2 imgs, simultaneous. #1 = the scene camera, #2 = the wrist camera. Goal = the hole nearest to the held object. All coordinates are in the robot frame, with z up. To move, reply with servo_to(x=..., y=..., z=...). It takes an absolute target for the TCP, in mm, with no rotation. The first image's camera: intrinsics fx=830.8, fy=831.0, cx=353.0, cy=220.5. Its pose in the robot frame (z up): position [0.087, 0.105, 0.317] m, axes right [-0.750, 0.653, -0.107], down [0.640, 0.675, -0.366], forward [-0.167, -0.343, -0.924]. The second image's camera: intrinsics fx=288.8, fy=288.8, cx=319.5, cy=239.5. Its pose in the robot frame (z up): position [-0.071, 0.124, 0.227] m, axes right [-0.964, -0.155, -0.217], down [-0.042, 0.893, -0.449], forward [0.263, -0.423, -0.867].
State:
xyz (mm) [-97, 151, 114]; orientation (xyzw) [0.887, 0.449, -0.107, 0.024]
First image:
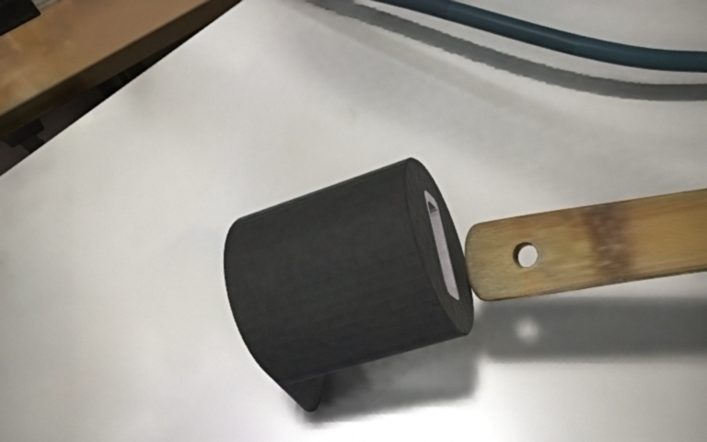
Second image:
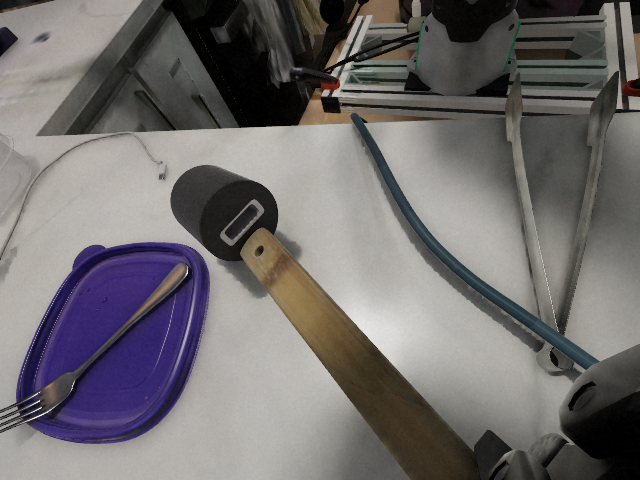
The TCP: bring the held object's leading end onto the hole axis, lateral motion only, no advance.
servo_to(x=-96, y=145, z=126)
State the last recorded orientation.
[0.887, 0.449, -0.107, 0.024]
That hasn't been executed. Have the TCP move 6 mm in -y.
servo_to(x=-97, y=145, z=114)
